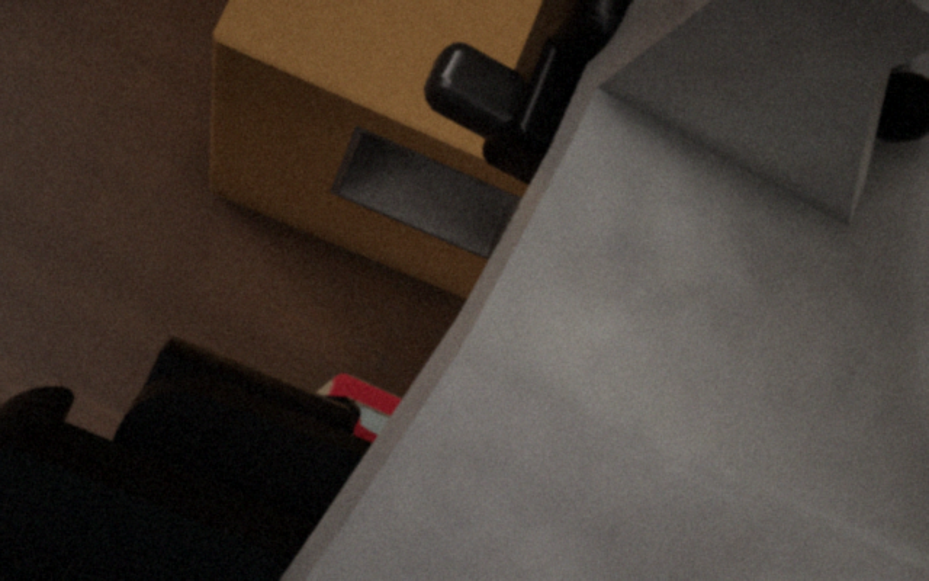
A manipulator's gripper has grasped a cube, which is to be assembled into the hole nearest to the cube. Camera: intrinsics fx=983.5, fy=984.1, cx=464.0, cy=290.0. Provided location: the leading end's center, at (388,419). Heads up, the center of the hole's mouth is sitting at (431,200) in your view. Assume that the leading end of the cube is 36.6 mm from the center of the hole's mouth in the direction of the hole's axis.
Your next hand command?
Tilt the cube's tail end 8 degrees to the far side, pivoting on its leading end. Roll it 5 degrees counterclockwise, as seen from its tail end. Move the cube 6.8 mm left and 19.0 mm to the near side. Then guide it straight in.
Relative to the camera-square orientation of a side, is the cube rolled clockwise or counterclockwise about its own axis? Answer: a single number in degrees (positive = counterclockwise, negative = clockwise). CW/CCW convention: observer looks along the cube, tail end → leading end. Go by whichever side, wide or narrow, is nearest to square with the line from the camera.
-13
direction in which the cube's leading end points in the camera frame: [0.31, -0.86, 0.42]
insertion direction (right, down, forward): [0.33, -0.90, 0.29]
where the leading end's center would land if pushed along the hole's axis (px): (452,246)
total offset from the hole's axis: 20.2 mm
